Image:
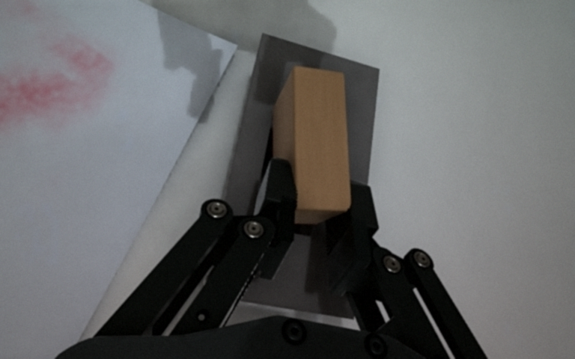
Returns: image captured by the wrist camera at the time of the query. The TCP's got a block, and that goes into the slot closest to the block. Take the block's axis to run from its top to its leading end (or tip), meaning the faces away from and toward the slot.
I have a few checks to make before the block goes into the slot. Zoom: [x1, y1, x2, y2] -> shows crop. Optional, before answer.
[180, 80, 410, 310]
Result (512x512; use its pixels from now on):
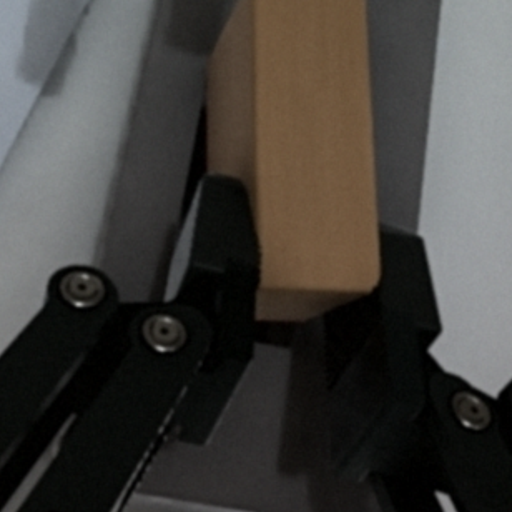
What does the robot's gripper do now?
Twist the block 10 deg clockwise, as seen from its top. Then guide it straight in.
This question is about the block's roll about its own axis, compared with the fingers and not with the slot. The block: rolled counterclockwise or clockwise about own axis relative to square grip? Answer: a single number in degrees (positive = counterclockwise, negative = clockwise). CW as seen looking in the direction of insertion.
12
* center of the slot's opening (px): [250, 190]
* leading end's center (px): [255, 187]
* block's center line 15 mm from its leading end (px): [282, 158]
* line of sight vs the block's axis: 23 deg
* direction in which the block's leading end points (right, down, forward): [-0.25, 0.25, 0.94]
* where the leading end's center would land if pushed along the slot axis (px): [253, 189]
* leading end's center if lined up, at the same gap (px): [252, 188]
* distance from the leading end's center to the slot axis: 0.6 mm
